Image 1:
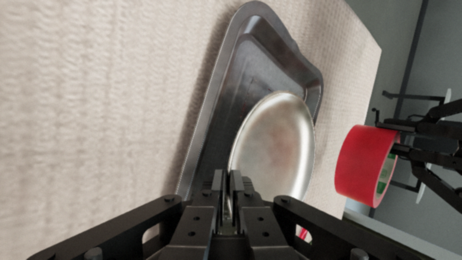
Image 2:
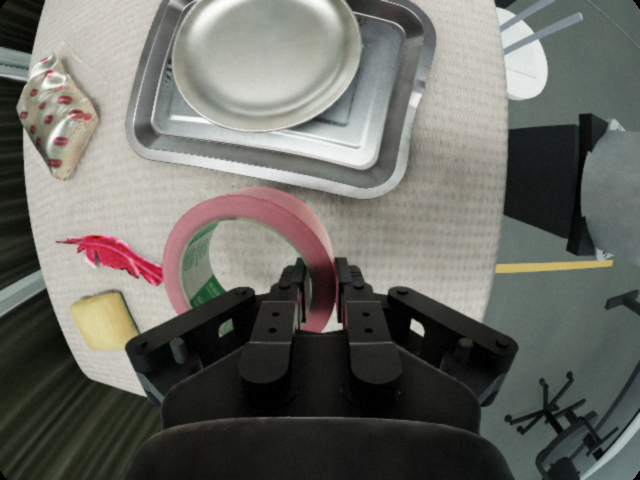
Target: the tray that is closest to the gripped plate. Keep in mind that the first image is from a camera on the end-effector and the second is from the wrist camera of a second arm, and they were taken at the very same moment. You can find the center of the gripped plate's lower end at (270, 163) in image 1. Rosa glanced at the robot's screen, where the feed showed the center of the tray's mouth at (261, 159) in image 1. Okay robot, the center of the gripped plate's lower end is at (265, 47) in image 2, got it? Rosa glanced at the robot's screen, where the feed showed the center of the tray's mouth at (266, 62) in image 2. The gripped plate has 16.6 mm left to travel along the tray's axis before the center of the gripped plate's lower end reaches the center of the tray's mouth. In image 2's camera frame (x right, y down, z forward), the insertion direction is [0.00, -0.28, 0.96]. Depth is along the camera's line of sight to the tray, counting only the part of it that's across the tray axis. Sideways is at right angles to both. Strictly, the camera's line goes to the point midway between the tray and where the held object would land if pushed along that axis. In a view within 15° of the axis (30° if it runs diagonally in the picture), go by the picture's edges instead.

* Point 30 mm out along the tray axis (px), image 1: (286, 168)
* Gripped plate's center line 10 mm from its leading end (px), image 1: (279, 165)
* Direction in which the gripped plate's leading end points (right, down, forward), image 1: [-0.69, -0.11, 0.72]
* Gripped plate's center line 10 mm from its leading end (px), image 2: (263, 41)
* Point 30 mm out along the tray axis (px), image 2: (258, 48)
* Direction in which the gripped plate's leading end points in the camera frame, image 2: [-0.08, -0.28, 0.96]
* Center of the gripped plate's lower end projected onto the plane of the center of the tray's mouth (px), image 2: (269, 54)
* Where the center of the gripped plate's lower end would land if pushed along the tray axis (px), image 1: (257, 158)

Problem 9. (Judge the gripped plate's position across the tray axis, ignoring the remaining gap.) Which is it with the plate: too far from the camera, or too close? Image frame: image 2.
Too far from the camera, 5.8 mm.

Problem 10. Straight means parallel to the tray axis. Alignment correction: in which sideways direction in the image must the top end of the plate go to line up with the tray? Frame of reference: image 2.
Left

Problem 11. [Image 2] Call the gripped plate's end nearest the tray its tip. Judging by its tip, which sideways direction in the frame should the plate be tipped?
Right
